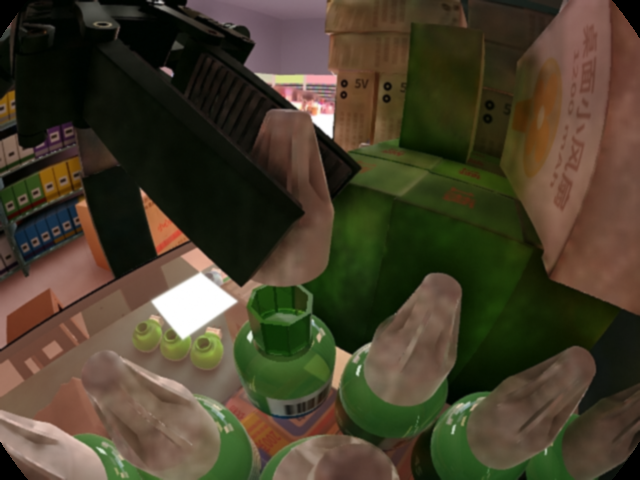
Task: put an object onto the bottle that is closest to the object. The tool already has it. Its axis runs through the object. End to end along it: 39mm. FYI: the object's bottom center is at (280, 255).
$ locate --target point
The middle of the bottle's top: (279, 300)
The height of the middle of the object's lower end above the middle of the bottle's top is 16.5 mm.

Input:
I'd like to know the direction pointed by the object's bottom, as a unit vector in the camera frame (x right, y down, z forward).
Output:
[-0.11, 0.84, 0.53]

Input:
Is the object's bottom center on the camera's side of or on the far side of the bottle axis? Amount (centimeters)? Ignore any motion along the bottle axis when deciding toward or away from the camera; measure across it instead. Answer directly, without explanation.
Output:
0.16 cm to the far side

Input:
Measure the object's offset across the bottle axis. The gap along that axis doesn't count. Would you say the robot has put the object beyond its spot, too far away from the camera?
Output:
Yes

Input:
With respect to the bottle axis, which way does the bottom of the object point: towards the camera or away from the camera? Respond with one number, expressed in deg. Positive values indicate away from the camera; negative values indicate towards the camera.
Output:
2

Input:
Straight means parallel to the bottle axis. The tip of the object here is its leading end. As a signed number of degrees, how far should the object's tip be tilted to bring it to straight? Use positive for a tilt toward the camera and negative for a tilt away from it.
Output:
+2°

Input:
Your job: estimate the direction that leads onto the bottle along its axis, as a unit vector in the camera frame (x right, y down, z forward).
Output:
[-0.04, 0.86, 0.51]

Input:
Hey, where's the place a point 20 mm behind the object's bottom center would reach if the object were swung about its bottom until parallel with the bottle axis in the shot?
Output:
(278, 187)

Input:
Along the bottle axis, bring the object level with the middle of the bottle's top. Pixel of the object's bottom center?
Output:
(283, 297)

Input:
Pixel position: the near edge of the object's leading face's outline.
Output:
(283, 287)

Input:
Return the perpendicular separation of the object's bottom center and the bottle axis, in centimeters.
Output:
0.20
